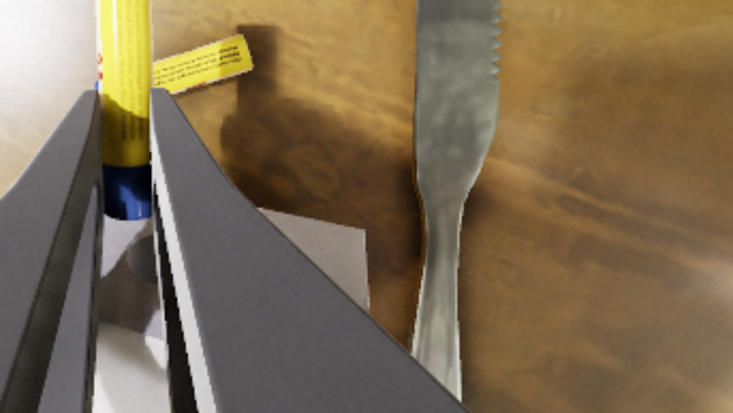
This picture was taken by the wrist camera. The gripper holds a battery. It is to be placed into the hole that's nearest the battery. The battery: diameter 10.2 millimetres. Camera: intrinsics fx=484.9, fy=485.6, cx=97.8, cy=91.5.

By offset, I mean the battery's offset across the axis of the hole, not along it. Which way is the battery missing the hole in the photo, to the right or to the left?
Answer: It's missing it to the left.

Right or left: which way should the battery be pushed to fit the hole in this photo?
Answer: It should be pushed to the right.

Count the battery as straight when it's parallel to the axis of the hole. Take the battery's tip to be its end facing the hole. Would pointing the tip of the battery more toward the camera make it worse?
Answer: Yes

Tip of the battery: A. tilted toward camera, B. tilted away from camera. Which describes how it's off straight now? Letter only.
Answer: A

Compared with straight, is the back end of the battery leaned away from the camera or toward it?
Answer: Away from the camera
